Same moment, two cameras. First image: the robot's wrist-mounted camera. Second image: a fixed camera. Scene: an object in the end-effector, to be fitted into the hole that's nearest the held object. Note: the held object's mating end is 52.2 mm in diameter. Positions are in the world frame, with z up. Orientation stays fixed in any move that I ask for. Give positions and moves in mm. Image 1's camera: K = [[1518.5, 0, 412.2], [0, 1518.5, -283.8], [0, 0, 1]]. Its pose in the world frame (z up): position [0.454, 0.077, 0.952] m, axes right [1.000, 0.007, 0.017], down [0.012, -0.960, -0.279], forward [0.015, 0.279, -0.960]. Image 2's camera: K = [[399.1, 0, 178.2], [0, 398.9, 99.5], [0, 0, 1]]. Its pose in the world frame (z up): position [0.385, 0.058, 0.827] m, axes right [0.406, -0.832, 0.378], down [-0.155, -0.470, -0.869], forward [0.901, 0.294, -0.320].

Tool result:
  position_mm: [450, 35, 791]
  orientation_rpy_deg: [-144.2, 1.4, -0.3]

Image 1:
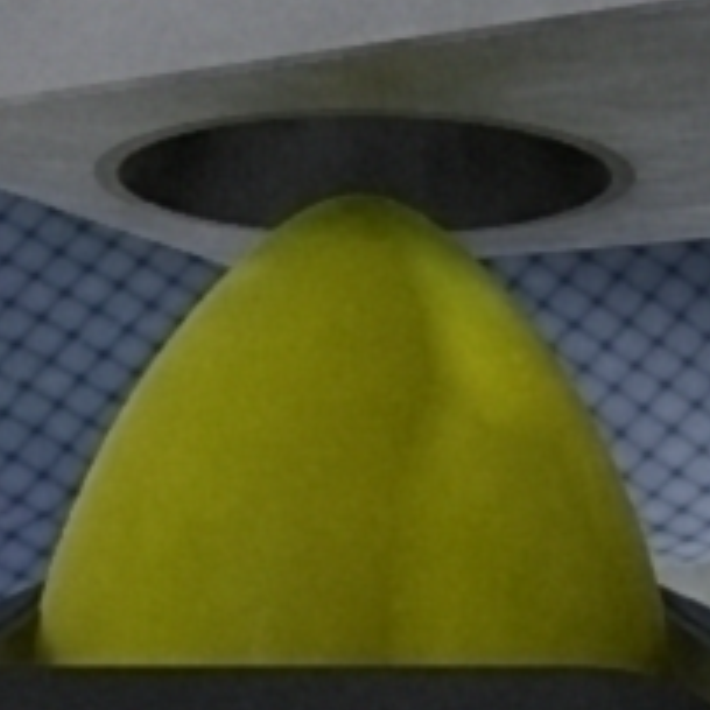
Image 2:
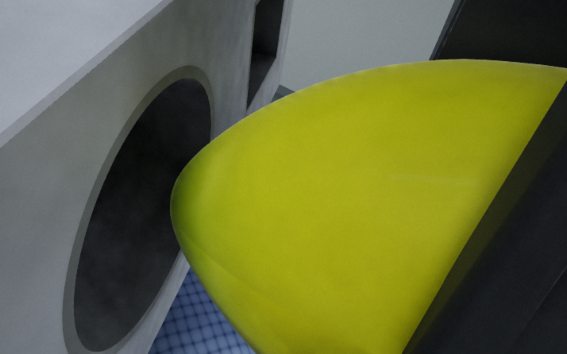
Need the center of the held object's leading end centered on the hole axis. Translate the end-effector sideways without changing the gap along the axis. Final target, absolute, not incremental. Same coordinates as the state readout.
[450, 34, 787]
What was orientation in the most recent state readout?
[-144.2, 1.4, -0.3]
